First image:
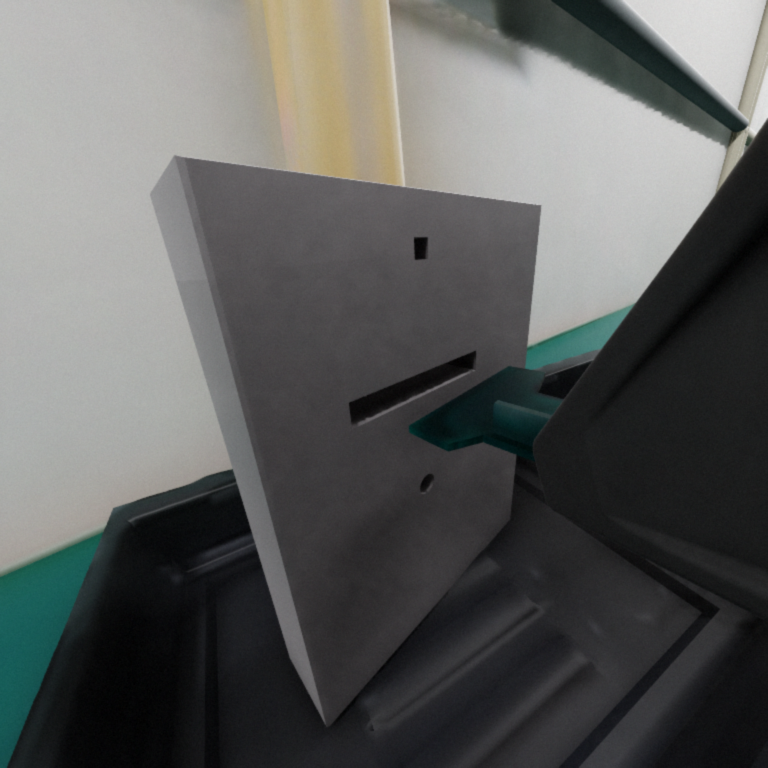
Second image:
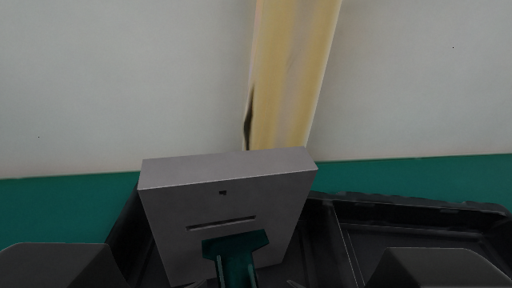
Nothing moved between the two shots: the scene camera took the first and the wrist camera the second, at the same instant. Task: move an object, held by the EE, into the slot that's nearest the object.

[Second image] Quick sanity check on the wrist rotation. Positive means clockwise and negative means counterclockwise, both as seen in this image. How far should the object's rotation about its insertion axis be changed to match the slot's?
3°
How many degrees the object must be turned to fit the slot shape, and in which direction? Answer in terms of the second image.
3° clockwise
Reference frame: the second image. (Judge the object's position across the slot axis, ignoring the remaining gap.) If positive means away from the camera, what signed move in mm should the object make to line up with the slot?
-4.4 mm
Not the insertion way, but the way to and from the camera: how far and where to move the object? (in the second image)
4.4 mm closer to the camera
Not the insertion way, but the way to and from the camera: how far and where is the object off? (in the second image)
4.4 mm too far from the camera
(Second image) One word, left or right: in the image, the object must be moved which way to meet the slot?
left
